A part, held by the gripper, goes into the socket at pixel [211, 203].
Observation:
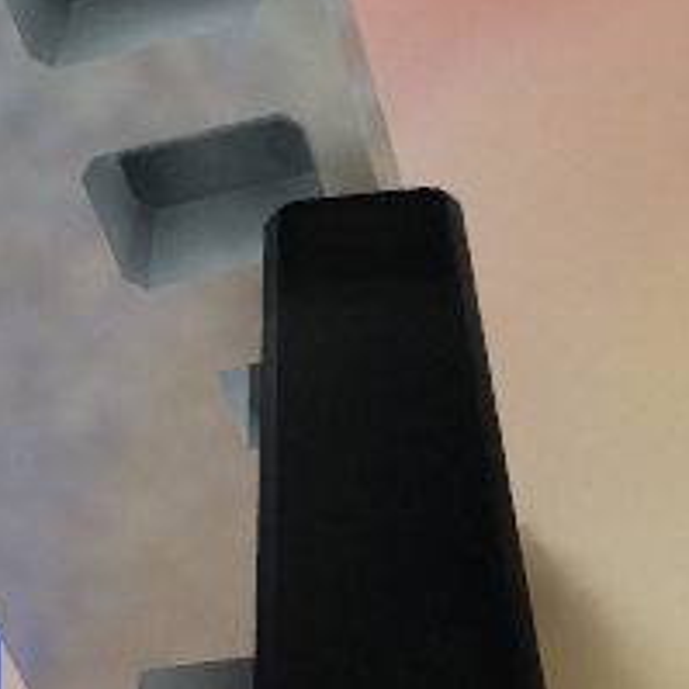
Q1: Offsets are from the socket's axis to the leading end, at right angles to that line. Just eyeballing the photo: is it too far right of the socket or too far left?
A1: It's too far right.
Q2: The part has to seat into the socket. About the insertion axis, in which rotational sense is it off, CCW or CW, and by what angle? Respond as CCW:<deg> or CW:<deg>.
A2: CW:9
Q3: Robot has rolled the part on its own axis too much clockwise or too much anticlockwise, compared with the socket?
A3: clockwise
